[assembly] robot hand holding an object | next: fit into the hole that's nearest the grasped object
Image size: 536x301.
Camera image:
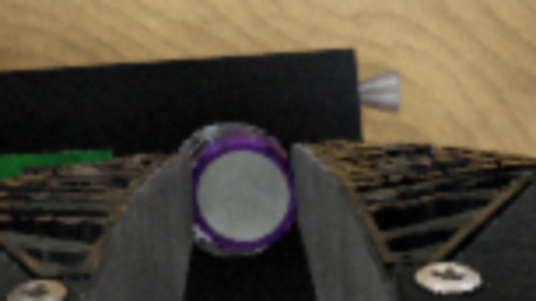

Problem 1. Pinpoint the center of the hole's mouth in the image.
(231, 189)

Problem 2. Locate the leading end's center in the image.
(243, 181)

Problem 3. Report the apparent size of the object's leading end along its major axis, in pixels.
106 px

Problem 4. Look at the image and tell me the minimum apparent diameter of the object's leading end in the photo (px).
103 px

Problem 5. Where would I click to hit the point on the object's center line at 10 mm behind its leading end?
(243, 196)

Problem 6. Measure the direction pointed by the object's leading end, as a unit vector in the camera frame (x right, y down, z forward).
[0.10, -0.06, 0.99]

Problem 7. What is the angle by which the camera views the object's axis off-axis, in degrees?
13 degrees

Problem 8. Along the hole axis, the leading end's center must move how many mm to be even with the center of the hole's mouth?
Can't tell exactly when looking along the axis: roughly 0 to 8 mm. A look from the side would settle it.

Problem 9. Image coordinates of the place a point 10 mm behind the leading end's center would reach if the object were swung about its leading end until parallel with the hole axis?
(242, 184)

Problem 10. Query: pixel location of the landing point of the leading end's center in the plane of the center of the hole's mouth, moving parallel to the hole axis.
(243, 180)

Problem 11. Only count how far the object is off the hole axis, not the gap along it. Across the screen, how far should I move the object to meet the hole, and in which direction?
2 mm to the left

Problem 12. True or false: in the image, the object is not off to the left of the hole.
True

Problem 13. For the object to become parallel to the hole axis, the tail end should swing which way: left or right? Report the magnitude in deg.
0 degrees

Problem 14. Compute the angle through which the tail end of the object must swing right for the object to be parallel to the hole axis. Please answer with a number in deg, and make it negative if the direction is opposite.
0

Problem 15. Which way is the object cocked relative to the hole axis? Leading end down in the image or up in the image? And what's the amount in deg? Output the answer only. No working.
up, 11 degrees
